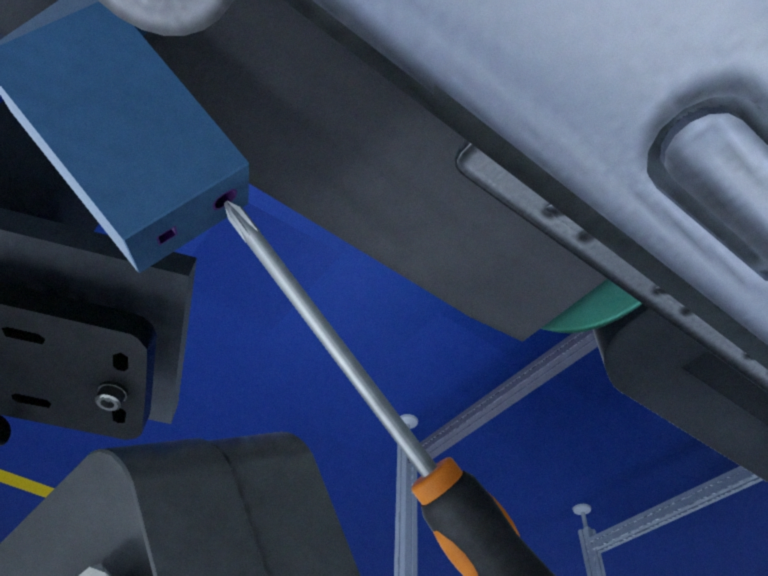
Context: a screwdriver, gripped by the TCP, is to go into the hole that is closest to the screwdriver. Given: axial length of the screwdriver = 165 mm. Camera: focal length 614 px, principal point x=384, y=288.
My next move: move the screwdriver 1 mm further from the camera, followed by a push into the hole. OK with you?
Not yet. Tilt the screwdriver's tail end 2° to the right and 2° further from the camera, pivoting on its leading end. Then make that move, and guide it straight in.
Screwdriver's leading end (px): x=226, y=202
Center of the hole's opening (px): x=225, y=199
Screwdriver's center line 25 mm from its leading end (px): x=287, y=282
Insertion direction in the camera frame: [-0.64, -0.76, 0.11]
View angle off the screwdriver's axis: 66°
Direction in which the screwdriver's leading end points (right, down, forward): [-0.61, -0.78, 0.15]
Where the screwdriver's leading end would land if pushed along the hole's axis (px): x=224, y=198
